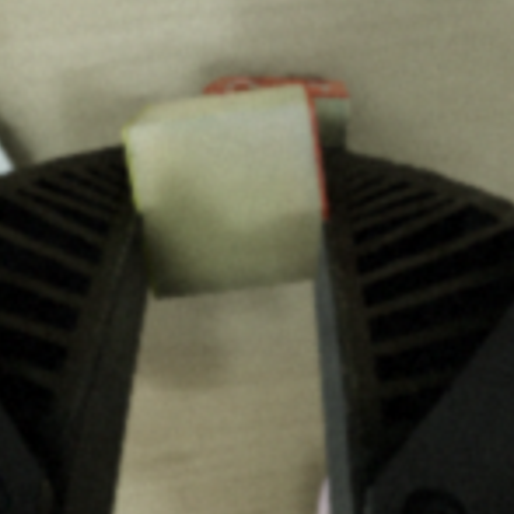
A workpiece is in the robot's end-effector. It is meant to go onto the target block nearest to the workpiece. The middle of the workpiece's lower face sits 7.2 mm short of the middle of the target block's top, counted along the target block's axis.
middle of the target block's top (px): (273, 166)
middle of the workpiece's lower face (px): (237, 167)
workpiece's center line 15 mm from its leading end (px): (234, 184)
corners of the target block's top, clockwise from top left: (201, 89), (349, 93), (343, 241), (200, 236)
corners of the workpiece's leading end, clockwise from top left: (148, 104), (305, 82), (324, 229), (173, 248)
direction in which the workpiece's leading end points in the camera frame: [0.00, -0.23, 0.97]
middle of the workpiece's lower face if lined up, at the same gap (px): (271, 174)
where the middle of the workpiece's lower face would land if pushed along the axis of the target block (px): (240, 160)

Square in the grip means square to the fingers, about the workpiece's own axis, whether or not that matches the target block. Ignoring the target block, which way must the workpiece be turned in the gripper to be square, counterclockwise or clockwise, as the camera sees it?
It must be turned clockwise in the gripper.

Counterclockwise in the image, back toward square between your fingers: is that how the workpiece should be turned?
No

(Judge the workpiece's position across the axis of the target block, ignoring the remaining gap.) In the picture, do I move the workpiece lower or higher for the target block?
Move it lower in the picture.

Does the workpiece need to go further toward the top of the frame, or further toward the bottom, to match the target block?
Further toward the bottom

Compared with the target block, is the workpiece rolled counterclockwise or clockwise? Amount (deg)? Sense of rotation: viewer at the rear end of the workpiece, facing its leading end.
9° counterclockwise

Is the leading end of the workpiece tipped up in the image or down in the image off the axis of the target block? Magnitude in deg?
0°

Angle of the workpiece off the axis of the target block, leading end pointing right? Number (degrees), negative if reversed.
-3

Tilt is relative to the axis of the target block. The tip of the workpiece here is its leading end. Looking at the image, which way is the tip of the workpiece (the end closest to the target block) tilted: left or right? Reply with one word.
left
